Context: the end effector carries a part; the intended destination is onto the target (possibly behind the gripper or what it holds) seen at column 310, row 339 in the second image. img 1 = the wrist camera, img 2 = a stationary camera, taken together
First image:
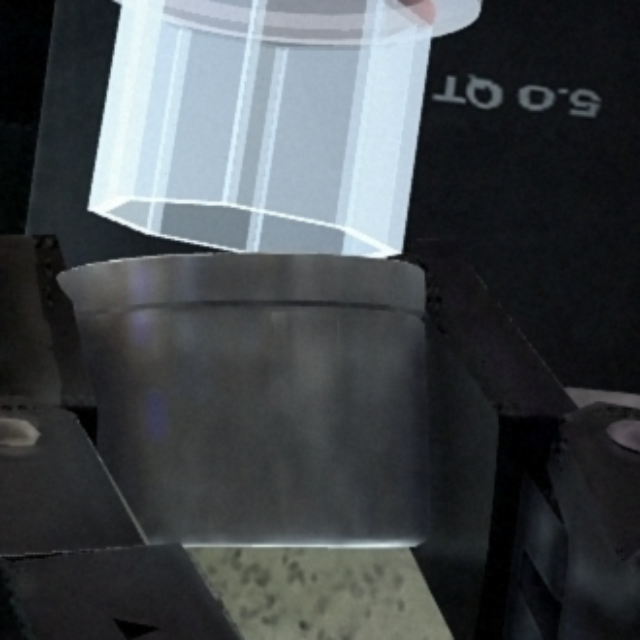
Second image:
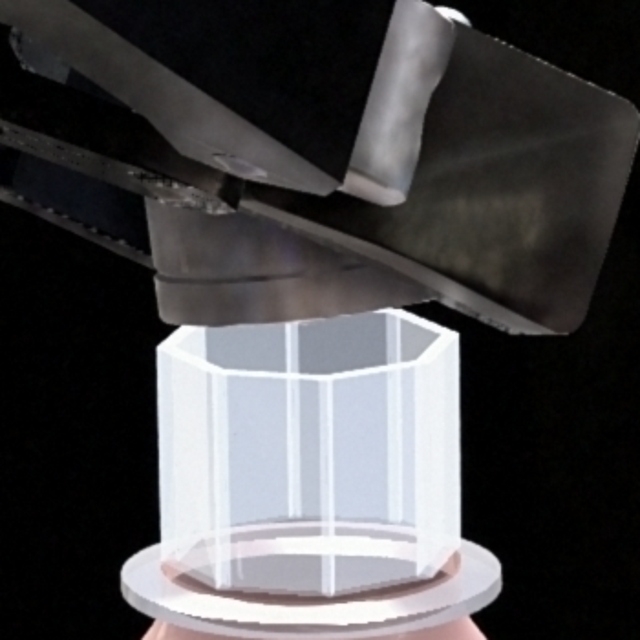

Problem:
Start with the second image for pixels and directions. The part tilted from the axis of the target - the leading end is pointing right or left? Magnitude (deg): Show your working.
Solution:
Leading end at [339, 296]
10 mm back along its center line: [321, 185]
If it were straight, that would be at [337, 186]
The difference has a component of 15.4 px left
At about 11.39 px/mm, that's 15.4 / 11.39 = 1.4 mm
Its back end leans asin(1.4 / 10) = 8° that way, so its leading end points right
=> Right, 8°
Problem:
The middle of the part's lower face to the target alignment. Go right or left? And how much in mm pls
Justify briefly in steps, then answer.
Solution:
Leading end at [339, 296], target at [310, 339]
Gap along the axis ≈ 3.0 mm
Pushed straight on, it lands at [340, 329]
Its miss has a component of 30.8 px right
Scale that way ≈ 11.35 px/mm
Offset = 30.8 / 11.35 = 2.7 mm
=> Left, 2.7 mm
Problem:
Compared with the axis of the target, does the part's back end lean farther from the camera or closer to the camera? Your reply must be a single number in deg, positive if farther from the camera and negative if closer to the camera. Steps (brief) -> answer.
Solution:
If it were straight, the part would be seen about 75° from end-on
It's seen about 82° from end-on
Its back end leans 82 - 75 = 7° farther from the camera, so its leading end points closer to the camera
=> 7
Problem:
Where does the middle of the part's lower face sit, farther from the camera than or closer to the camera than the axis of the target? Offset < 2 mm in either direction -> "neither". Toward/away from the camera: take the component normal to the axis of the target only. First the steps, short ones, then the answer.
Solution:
The second image: leading end at [339, 296], target at [310, 339]
The first image: leading end at [234, 273], target at [238, 232]
Let g be the gap along the axis, d the offset away from the second image's camera, and s the offset to the right in the second image
s ≈ 2.7 mm
In the second image it looks 3.7 mm out along the axis: 0.97 g + 0.26 d = 3.7
In the first image it looks 0.1 mm across the axis (right is positive): 0.7 d - 0.72 s = 0.1
Solving: g = 3.0 mm, d = 2.9 mm
=> Farther
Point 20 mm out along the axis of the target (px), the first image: [205, 465]
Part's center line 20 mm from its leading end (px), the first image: [244, 506]
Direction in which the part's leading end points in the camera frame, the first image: [0.00, -0.98, 0.22]
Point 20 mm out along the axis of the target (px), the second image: [304, 116]
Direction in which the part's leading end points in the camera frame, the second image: [0.17, 0.97, 0.16]
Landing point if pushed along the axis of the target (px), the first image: [239, 240]
